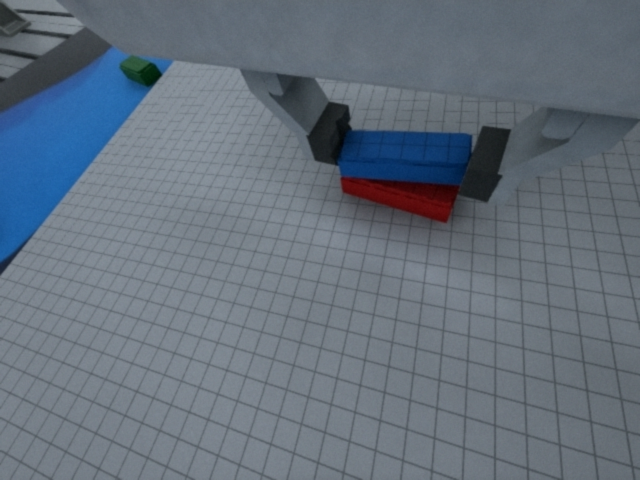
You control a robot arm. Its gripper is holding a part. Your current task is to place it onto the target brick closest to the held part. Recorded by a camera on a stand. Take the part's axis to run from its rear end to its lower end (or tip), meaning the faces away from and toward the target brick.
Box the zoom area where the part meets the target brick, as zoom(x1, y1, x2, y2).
zoom(320, 60, 510, 250)
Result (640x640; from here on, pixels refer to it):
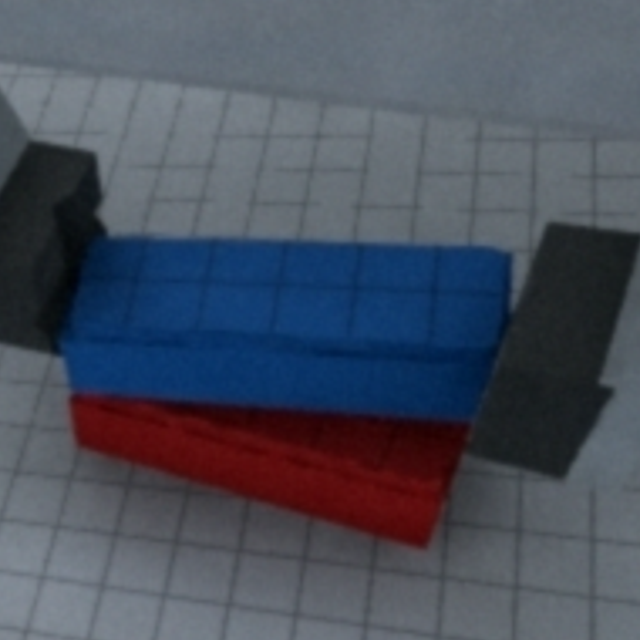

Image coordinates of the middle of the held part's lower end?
(274, 353)

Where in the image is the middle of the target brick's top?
(264, 392)

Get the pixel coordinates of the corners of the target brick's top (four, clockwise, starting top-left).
(118, 311), (475, 396), (440, 488), (73, 387)

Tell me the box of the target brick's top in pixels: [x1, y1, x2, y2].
[73, 311, 475, 488]

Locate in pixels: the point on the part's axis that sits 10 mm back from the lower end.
(278, 295)

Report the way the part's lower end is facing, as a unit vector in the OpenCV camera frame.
[0.21, 0.41, 0.89]

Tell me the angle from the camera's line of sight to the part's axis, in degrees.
39°

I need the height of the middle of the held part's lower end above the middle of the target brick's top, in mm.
3.9 mm

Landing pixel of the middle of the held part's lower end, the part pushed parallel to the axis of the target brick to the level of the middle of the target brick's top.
(272, 375)

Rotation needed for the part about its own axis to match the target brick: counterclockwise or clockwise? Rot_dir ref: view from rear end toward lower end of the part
Clockwise

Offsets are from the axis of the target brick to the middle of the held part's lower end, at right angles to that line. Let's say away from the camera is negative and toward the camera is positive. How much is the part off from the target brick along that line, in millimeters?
-2.8 mm

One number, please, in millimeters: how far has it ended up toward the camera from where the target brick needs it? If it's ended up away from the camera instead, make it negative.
-2.8 mm

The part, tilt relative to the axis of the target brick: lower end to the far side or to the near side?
Far side

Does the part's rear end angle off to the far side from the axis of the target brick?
No

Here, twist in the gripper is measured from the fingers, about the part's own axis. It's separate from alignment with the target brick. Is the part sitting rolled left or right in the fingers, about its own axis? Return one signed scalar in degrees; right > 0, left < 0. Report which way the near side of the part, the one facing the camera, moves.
12

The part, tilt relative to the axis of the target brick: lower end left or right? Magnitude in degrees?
Right, 1°

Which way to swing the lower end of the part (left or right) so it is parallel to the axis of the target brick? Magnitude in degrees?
Left, 1°
